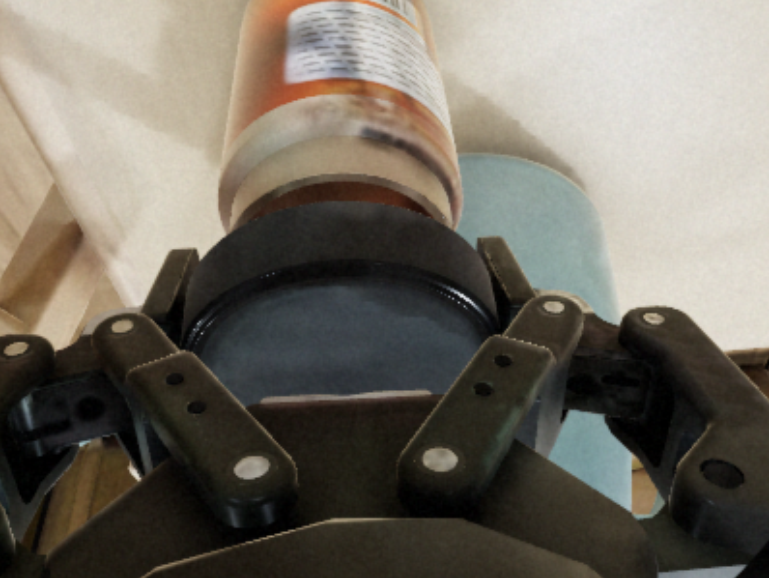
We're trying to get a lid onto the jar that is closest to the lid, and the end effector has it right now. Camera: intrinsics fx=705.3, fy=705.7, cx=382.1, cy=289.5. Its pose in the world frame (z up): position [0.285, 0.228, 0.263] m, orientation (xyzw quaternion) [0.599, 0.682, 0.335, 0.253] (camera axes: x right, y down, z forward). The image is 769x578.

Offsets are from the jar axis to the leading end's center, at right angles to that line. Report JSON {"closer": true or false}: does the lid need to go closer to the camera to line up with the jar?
{"closer": false}
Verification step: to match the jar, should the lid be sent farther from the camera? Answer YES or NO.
YES
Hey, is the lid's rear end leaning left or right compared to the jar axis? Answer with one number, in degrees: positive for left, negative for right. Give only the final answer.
-1
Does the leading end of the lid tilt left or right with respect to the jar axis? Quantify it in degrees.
1° left
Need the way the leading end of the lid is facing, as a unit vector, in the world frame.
[0.00, -0.02, -1.00]
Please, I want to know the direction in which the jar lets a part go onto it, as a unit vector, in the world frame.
[0.00, 0.00, -1.00]
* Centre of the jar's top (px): (342, 261)
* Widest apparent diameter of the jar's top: 231 px
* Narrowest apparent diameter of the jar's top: 157 px
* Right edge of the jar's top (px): (456, 258)
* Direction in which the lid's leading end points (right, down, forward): [-0.07, -0.76, 0.64]
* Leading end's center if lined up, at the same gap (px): (345, 348)
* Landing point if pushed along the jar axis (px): (339, 224)
